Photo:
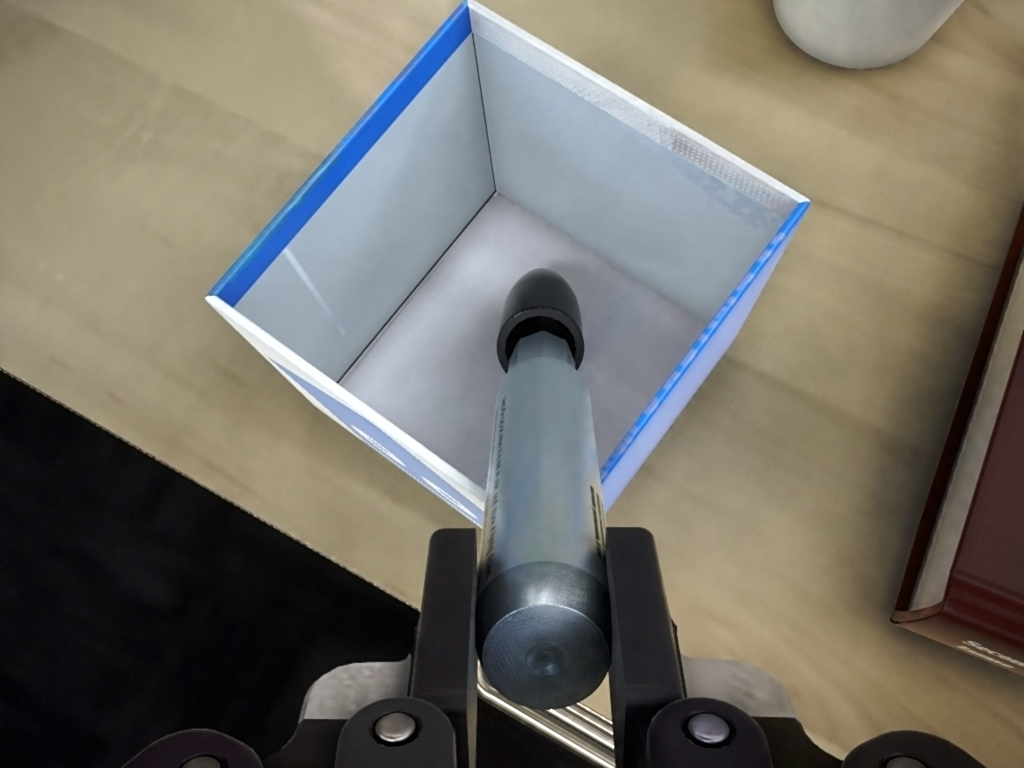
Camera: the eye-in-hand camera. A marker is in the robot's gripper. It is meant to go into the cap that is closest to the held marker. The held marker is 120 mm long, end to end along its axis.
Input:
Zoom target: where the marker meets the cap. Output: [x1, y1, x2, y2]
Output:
[420, 260, 630, 470]
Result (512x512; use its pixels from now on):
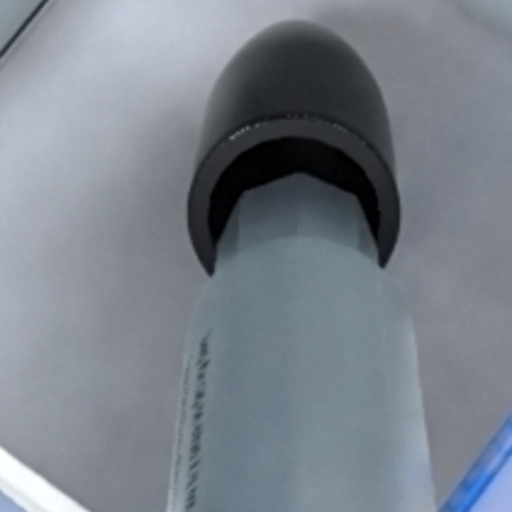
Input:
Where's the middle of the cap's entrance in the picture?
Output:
x=293, y=218
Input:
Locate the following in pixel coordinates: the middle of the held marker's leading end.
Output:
x=297, y=248
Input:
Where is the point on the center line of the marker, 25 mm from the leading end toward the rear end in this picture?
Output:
x=297, y=341
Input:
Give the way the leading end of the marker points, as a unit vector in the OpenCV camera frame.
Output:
[0.03, -0.37, 0.93]
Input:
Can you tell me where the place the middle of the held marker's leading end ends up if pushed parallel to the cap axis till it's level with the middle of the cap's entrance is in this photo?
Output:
x=297, y=242
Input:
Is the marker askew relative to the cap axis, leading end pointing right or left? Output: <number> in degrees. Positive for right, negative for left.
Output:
-0.5
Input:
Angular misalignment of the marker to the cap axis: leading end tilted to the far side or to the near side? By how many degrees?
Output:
1.0° to the far side
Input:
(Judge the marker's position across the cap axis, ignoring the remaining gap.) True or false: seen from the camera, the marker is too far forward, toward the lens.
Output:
False
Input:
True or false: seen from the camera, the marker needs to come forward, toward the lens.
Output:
True
